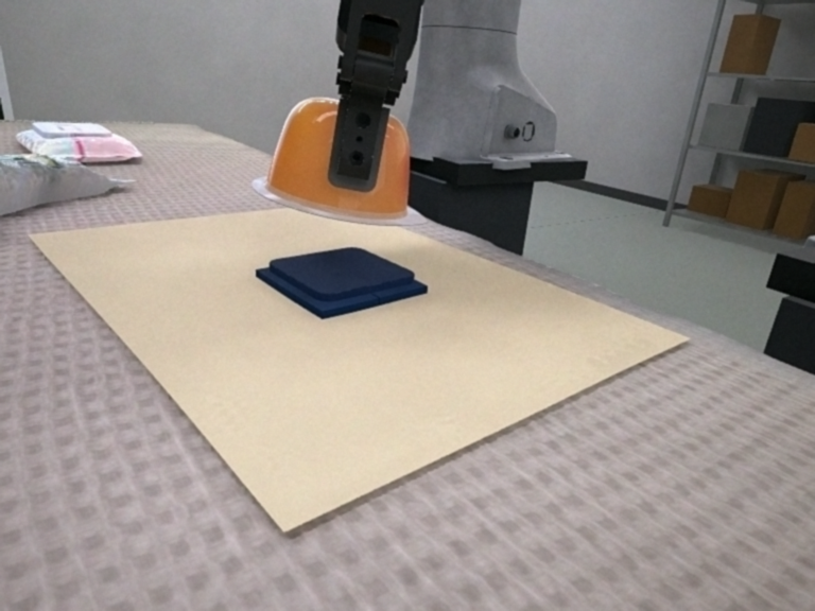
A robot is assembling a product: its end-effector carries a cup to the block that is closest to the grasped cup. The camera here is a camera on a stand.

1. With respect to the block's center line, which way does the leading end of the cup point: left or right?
left
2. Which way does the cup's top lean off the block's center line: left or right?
right
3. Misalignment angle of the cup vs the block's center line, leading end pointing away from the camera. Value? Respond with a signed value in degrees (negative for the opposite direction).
-1
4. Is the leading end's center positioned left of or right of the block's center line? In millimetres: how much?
left, 1 mm
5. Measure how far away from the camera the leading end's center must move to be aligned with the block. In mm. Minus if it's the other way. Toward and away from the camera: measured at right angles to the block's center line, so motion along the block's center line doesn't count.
-11
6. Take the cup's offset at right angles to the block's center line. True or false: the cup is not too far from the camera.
False
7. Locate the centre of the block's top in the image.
(342, 267)
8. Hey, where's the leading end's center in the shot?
(341, 201)
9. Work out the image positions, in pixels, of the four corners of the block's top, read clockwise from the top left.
(262, 260), (356, 245), (421, 274), (323, 295)
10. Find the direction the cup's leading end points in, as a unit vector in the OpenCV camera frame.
[-0.22, 0.91, 0.35]
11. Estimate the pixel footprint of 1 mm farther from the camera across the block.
0.6
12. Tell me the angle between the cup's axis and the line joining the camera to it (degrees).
78°
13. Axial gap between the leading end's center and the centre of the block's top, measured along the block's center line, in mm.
33 mm
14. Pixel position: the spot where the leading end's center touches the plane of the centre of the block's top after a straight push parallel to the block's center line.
(339, 260)
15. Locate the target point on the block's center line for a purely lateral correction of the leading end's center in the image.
(344, 206)
